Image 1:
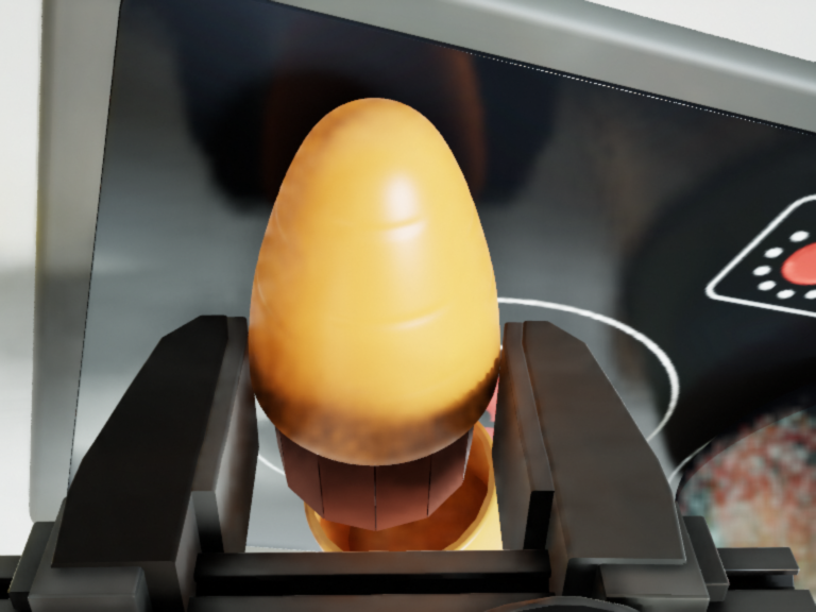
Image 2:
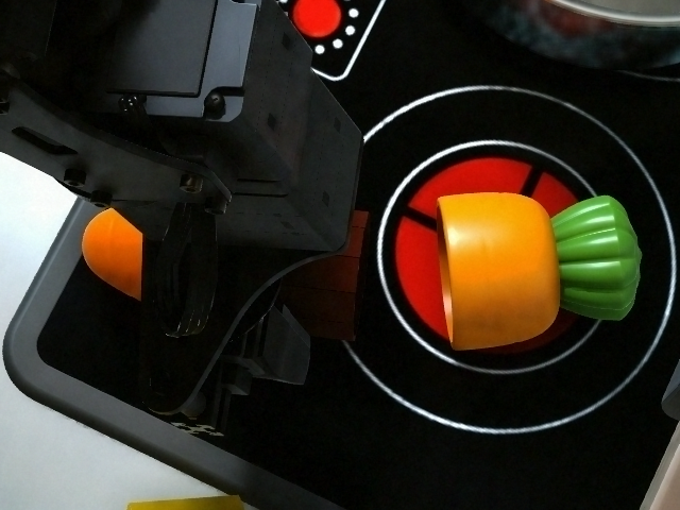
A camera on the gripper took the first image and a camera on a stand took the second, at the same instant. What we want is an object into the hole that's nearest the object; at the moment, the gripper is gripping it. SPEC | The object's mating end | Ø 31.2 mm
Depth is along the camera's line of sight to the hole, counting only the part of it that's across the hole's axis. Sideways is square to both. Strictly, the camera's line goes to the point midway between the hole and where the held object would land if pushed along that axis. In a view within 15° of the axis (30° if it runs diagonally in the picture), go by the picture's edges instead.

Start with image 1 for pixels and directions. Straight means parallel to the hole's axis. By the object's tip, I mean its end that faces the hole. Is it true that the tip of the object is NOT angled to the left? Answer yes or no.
no
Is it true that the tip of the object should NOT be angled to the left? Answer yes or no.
yes
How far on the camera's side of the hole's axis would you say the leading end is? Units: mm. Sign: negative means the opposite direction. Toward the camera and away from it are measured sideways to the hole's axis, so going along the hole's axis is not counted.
4
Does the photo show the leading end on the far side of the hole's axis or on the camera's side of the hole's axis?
Camera's side
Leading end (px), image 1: [375, 443]
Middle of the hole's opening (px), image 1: [399, 479]
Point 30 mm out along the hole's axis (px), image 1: [357, 390]
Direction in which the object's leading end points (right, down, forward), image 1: [-0.03, 0.64, 0.77]
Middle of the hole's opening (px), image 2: [445, 274]
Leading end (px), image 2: [362, 276]
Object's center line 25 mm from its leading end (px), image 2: [259, 263]
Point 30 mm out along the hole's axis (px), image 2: [321, 286]
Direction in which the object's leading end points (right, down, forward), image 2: [0.99, 0.13, -0.07]
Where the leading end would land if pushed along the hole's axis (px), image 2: [445, 268]
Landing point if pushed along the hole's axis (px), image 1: [401, 498]
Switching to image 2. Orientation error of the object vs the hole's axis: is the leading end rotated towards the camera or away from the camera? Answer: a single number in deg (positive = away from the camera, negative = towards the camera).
-4
